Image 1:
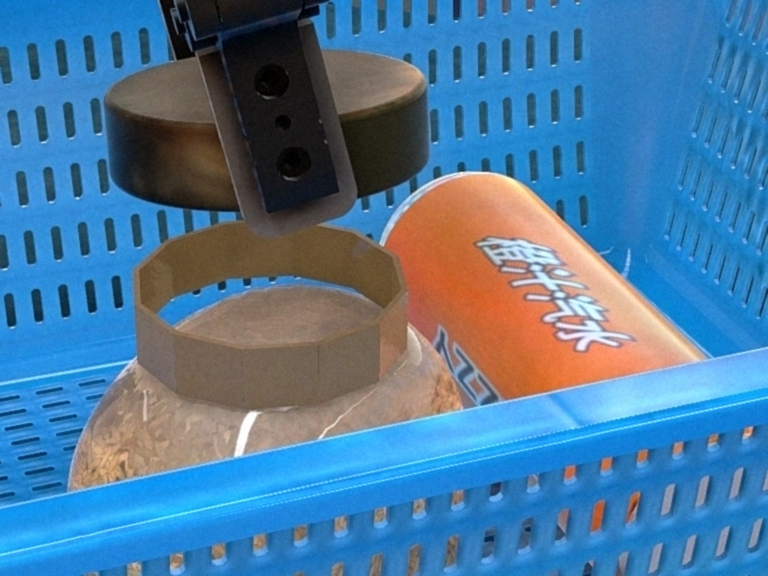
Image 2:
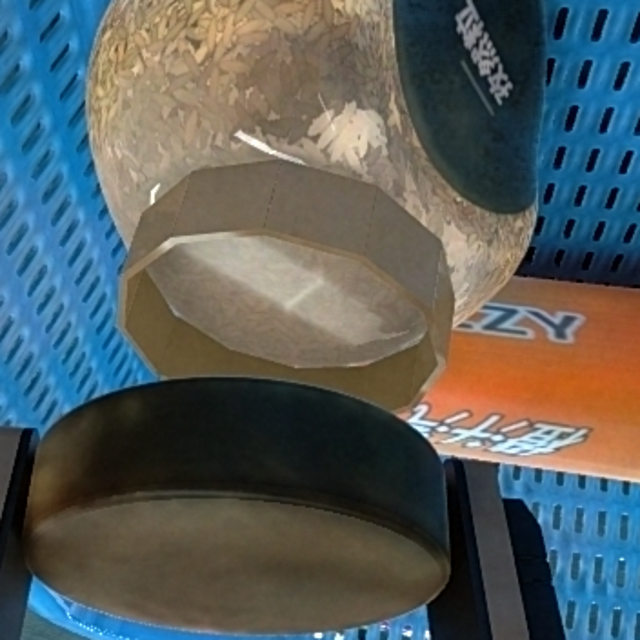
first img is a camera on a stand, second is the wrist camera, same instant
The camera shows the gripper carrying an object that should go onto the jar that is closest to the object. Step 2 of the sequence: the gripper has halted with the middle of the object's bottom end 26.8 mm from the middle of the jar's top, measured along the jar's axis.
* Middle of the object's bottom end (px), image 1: (270,166)
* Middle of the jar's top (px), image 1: (269,280)
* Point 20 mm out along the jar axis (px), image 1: (267,194)
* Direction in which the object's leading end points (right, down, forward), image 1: [0.04, 0.94, 0.33]
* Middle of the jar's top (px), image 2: (274,344)
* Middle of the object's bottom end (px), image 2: (238,479)
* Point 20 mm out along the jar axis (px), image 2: (251,442)
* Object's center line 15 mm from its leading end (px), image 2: (234,565)
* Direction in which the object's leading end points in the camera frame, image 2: [0.06, -0.89, 0.44]
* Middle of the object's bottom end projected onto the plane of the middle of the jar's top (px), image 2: (270,346)
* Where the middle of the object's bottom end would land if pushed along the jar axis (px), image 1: (272,281)
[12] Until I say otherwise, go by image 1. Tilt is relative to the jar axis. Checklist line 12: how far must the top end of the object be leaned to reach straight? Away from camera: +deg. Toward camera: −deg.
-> -9°
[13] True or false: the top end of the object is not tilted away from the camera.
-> False
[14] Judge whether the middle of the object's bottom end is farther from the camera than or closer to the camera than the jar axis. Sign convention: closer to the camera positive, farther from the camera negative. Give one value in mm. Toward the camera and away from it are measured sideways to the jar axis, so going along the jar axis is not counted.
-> 0.5
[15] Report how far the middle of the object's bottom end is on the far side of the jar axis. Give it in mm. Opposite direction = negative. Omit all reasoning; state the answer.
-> -0.5
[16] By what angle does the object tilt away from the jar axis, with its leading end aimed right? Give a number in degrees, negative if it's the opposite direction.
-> 2
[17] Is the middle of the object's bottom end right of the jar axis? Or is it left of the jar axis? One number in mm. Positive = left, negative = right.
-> -0.8
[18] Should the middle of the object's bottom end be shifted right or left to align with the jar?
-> Left
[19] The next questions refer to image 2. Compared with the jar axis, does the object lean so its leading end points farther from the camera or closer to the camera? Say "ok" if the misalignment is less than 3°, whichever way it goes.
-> ok
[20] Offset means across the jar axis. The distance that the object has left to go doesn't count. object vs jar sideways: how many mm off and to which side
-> 0.6 mm, left
